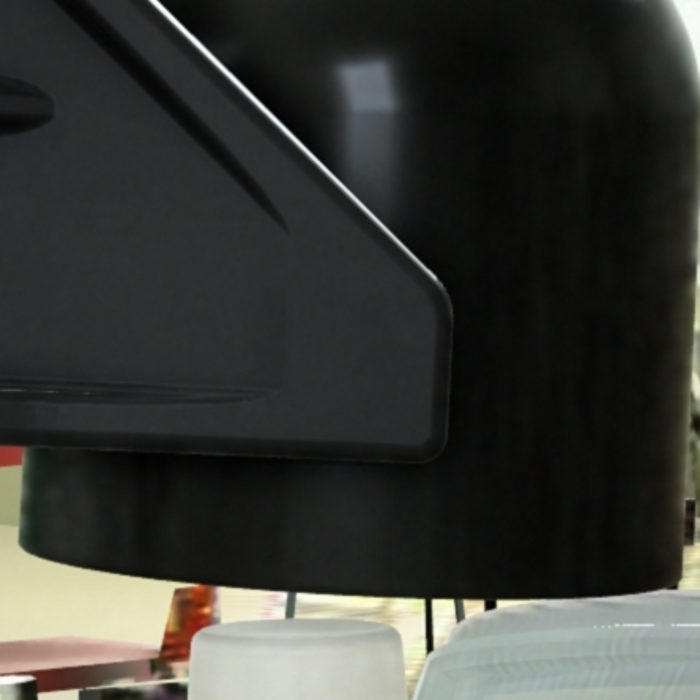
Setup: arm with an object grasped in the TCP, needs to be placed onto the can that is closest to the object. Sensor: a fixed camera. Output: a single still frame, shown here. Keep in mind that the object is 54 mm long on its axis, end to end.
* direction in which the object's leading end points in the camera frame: [-0.05, 1.00, 0.07]
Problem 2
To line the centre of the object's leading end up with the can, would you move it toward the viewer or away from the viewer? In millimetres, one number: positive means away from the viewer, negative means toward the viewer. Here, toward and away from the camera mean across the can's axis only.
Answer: -8.9
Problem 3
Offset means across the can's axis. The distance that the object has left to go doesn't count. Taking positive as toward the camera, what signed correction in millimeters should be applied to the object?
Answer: +8.9 mm
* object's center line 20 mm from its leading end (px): (362, 306)
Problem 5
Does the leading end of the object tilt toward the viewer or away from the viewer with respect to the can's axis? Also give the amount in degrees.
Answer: 1° away
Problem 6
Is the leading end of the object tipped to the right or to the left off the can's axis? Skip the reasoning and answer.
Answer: left
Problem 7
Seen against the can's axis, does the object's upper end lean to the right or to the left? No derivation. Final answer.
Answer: right
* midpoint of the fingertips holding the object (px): (477, 357)
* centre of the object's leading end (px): (349, 560)
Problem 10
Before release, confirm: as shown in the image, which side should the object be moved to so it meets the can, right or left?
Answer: Left
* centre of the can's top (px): (294, 627)
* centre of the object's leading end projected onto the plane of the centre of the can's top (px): (350, 615)
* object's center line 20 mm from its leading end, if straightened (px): (344, 306)
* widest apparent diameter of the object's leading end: 662 px
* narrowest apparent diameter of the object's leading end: 66 px
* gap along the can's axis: 4.3 mm
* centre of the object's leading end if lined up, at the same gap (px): (293, 570)
